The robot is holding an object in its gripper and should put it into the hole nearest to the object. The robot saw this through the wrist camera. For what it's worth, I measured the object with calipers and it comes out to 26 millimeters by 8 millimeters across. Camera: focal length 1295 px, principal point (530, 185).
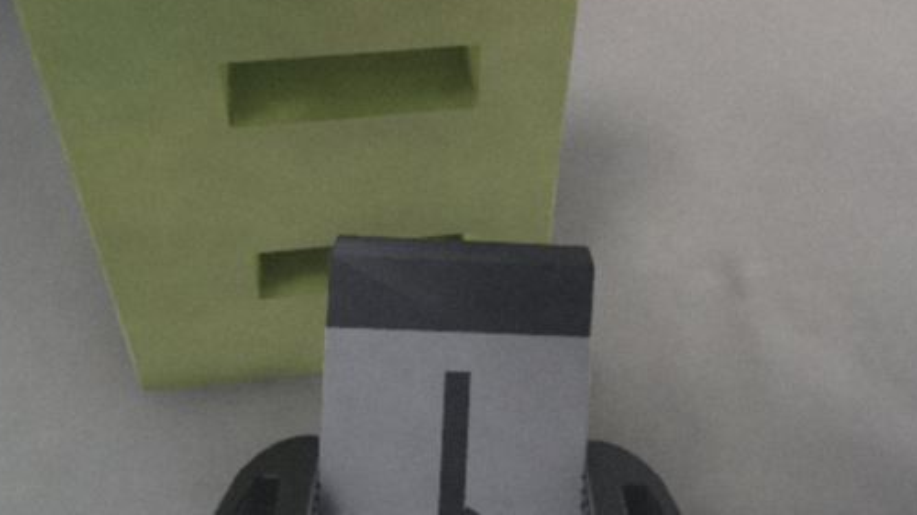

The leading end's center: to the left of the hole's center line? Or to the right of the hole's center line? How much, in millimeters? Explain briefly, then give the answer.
Leading end at (462, 240), hole at (353, 86)
Gap along the axis ≈ 22.9 mm
Pushed straight in, it lands at (435, 79)
Its miss has a component of 82.2 px right
Scale that way ≈ 9.01 px/mm
Offset = 82.2 / 9.01 = 9.1 mm
Answer: right, 9.1 mm

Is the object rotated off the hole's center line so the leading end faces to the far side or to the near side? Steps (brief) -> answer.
If it were straight, the object would be seen about 53° from end-on
It's seen about 90° from end-on
Its tail end leans 90 - 53 = 37° to the far side, so its leading end points to the near side
Answer: near side

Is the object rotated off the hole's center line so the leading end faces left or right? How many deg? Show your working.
Leading end at (462, 240)
20 mm back along its center line: (453, 439)
If it were straight, that would be at (491, 412)
The difference has a component of 38.9 px left
At about 10.47 px/mm, that's 38.9 / 10.47 = 3.7 mm
Its tail end leans asin(3.7 / 20) = 11° that way, so its leading end points right
Answer: right, 11 deg

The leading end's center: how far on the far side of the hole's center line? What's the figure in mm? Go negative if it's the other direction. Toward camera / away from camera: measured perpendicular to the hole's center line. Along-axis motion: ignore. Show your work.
Leading end at (462, 240), hole at (353, 86)
Gap along the axis ≈ 22.9 mm
Pushed straight in, it lands at (435, 79)
Its miss has a component of 3.2 px to the far side
Scale that way ≈ 6.28 px/mm
Offset = 3.2 / 6.28 = 0.5 mm
Answer: 0.5

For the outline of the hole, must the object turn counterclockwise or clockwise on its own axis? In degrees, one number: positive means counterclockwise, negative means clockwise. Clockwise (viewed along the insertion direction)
-1

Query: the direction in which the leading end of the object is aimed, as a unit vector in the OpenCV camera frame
[0.04, -1.00, 0.04]

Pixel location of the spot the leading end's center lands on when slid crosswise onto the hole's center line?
(372, 250)
